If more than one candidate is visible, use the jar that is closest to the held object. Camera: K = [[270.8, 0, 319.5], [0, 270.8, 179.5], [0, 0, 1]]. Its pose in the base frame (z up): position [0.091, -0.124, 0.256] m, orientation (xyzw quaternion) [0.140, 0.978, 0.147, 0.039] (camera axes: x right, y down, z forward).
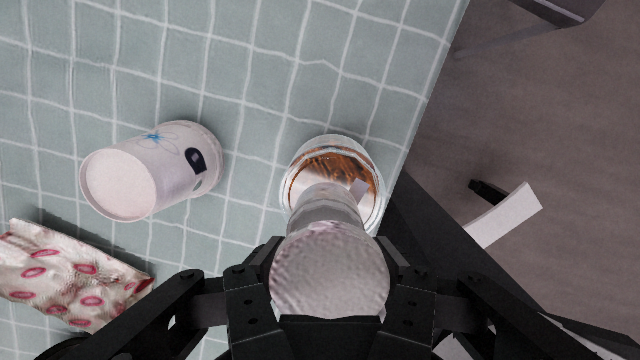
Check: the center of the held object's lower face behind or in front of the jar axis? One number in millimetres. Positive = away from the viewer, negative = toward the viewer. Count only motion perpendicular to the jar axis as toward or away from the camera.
-2.9
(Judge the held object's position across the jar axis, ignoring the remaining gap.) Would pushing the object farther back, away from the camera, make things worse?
No
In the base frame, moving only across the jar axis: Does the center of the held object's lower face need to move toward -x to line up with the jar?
No
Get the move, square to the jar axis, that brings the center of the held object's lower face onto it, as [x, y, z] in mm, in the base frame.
[3.0, 2.1, 0.0]
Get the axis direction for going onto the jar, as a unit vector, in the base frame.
[0.00, 0.00, -1.00]
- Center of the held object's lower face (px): (328, 271)
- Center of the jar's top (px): (325, 242)
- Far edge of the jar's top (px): (324, 276)
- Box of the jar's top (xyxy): [285, 205, 365, 276]
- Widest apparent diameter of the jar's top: 80 px
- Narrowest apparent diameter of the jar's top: 70 px
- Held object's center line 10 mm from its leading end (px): (328, 285)
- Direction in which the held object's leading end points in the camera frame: [0.03, -0.29, 0.96]
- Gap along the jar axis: 32.0 mm
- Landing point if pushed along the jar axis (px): (329, 238)
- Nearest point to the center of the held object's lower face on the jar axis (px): (324, 276)
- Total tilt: 1°
